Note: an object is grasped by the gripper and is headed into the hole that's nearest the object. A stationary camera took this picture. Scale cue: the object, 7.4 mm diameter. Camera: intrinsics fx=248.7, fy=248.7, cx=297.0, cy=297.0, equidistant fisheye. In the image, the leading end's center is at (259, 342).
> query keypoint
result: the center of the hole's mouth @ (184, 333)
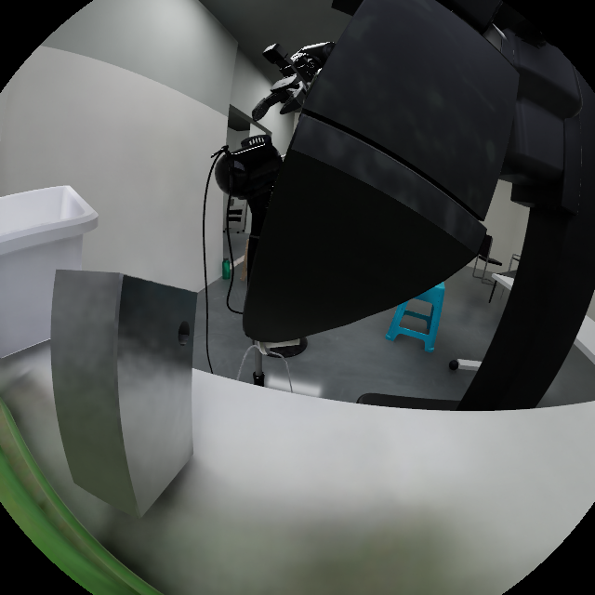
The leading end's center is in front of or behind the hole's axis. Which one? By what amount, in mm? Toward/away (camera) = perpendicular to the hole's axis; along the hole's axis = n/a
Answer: In front, 4 mm
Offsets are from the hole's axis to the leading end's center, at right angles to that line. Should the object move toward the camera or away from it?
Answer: away
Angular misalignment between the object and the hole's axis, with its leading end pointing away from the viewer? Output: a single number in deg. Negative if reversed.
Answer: 8
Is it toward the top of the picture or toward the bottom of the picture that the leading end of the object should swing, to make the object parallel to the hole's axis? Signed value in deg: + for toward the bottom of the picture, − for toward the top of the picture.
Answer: -12
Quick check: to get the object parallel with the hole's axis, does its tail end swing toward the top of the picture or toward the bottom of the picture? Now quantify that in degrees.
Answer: Down, 12 deg
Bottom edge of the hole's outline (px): (182, 346)
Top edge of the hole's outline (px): (185, 320)
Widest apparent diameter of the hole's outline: 26 px
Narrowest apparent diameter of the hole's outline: 11 px
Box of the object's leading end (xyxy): [255, 329, 263, 354]
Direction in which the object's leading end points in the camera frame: [-0.98, 0.14, 0.12]
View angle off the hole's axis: 64 deg
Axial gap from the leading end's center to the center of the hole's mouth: 26 mm
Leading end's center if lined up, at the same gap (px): (261, 343)
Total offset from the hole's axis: 4 mm
